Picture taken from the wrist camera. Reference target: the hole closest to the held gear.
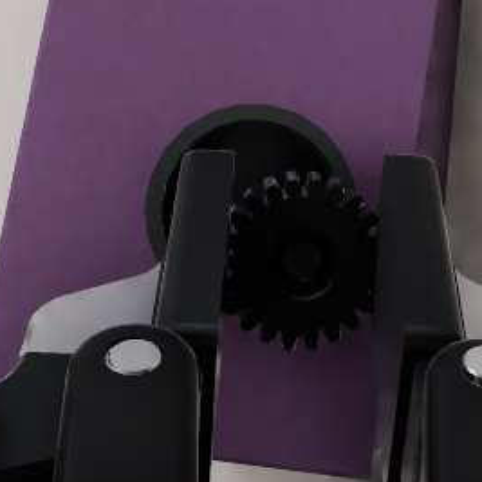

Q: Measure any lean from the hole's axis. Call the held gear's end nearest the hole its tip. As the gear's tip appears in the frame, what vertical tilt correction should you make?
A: Tip tilted down
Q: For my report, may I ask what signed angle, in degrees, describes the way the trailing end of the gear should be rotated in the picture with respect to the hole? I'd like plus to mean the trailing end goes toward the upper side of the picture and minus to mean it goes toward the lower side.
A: +7°
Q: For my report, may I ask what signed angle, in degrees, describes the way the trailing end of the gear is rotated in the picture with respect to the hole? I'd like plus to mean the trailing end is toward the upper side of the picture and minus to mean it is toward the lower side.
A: -7°
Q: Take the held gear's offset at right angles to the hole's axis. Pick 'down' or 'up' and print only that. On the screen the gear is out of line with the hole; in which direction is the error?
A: down
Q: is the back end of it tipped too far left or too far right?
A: left
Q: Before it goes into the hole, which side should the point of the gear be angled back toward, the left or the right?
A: It should be angled back toward the left.
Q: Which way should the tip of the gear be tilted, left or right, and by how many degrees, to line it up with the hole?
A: Left, 3 degrees
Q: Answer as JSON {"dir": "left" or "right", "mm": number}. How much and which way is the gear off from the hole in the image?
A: {"dir": "right", "mm": 6.1}
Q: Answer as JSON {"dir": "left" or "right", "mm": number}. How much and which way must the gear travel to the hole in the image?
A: {"dir": "left", "mm": 6.1}
